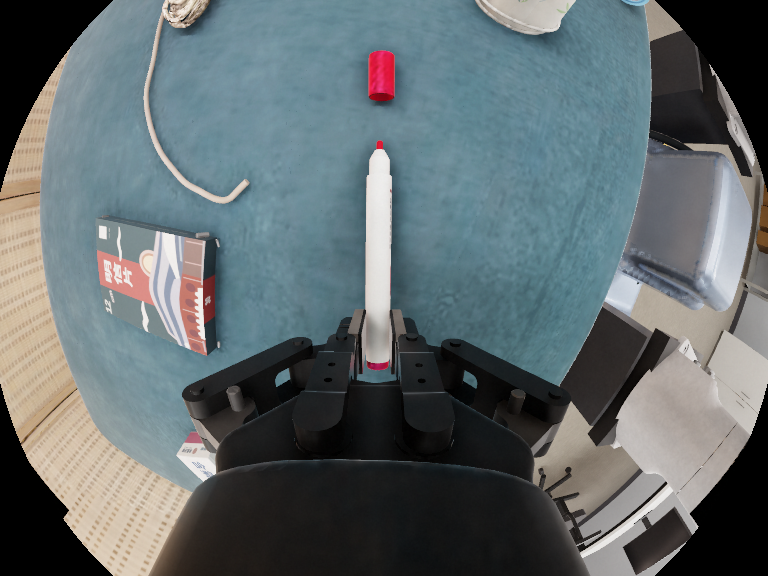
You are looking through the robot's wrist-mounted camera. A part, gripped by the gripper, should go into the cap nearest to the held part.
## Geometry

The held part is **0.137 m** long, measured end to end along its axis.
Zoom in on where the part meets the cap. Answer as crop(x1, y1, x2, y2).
crop(300, 60, 450, 210)
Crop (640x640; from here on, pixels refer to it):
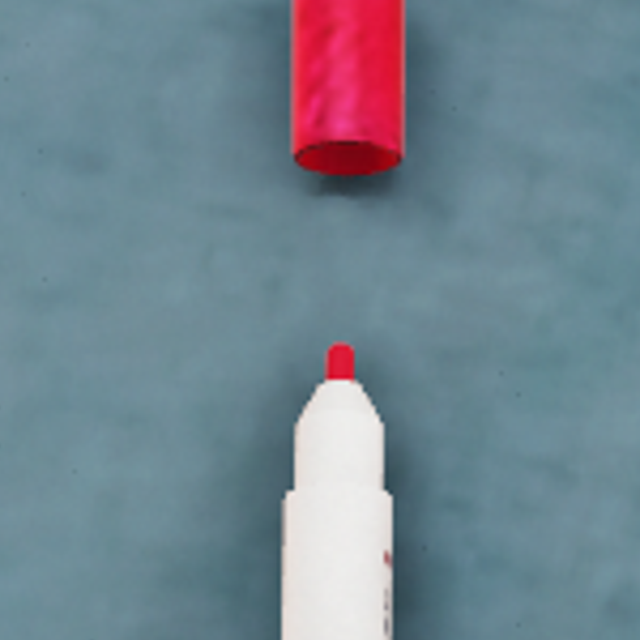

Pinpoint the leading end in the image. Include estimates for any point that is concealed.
(340, 345)

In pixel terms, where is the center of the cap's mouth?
(348, 159)

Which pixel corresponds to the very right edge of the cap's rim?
(396, 160)

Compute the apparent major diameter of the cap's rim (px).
96 px

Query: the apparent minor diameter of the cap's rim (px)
30 px

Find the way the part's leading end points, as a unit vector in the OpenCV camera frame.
[0.01, -1.00, -0.07]

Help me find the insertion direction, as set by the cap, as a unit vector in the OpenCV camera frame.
[0.00, -0.94, -0.34]

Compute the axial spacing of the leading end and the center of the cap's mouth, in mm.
28.6 mm

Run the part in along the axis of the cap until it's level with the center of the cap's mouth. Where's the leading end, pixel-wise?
(341, 164)

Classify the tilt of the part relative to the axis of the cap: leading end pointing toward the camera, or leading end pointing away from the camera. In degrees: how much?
Away, 15.6°

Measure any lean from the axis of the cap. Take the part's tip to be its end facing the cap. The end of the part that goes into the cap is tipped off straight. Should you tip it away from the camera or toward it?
toward

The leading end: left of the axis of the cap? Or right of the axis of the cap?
Left

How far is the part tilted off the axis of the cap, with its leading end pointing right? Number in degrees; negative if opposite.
0.6
